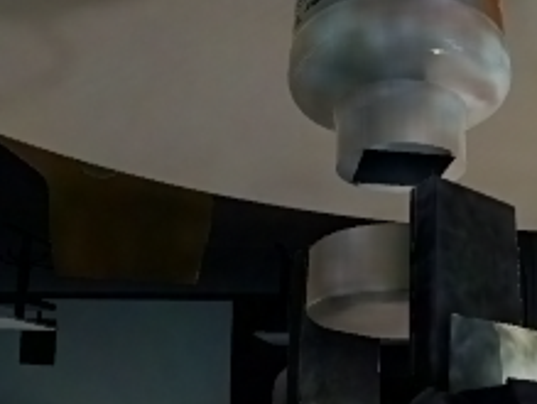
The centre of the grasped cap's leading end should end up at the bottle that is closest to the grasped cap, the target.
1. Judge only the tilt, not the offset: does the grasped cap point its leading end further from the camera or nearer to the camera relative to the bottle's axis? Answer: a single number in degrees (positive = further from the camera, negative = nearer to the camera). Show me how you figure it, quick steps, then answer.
If it were straight, the grasped cap would be seen about 76° from end-on
It's seen about 70° from end-on
Its rear end leans 76 - 70 = 6° nearer to the camera, so its leading end points further from the camera
Answer: +6
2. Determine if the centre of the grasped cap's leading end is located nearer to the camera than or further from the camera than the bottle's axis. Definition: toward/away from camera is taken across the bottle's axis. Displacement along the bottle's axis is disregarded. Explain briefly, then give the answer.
Leading end at (401, 260), bottle at (401, 169)
Gap along the axis ≈ 23.8 mm
Pushed straight on, it lands at (399, 157)
Its miss has a component of 12.3 px nearer to the camera
Scale that way ≈ 1.68 px/mm
Offset = 12.3 / 1.68 = 7.3 mm
Answer: Nearer
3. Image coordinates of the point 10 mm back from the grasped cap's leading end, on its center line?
(400, 305)
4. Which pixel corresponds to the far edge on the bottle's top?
(401, 192)
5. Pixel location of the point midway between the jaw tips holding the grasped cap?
(393, 225)
